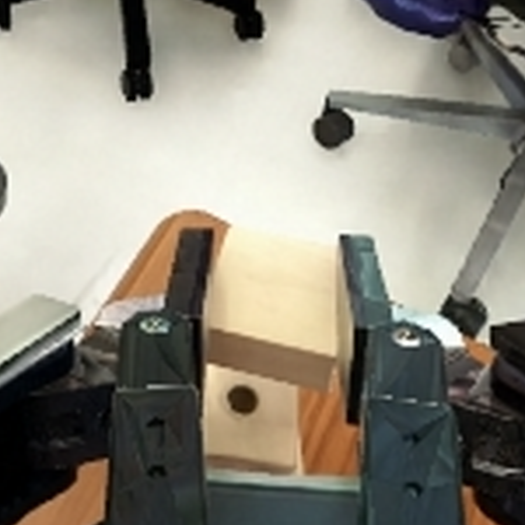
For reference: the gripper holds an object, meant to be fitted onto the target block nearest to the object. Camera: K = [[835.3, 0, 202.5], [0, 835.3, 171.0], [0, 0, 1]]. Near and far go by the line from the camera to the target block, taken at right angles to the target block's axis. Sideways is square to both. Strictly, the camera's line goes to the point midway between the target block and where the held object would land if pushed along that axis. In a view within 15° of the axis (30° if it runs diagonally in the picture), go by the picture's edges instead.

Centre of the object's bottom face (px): (276, 324)
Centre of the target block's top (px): (243, 400)
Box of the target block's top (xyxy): [180, 338, 299, 466]
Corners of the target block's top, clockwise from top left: (192, 338), (299, 355), (299, 466), (180, 449)
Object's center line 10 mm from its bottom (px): (278, 297)
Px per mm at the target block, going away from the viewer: 3.5
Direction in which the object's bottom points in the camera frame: [0.02, 0.72, 0.70]
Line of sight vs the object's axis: 35.7°
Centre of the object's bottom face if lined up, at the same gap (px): (275, 330)
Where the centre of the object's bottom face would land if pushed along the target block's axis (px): (244, 394)
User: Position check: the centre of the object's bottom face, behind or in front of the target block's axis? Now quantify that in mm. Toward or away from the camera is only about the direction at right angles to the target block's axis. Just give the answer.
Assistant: 2 mm behind
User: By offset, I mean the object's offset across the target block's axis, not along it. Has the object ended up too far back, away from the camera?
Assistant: Yes
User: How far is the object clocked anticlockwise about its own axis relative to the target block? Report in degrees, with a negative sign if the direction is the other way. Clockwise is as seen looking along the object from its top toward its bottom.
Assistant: -12.2
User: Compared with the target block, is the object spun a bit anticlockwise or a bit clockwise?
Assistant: clockwise
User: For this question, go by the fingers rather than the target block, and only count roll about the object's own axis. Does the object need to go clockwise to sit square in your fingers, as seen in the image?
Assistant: No
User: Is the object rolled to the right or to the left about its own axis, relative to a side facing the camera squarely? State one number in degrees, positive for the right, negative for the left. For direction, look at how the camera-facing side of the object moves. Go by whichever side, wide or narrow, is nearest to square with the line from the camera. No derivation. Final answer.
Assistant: -9.2
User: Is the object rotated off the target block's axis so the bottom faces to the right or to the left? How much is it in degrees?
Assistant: 11.5° right
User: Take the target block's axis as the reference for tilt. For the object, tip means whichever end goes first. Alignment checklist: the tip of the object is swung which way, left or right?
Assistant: right
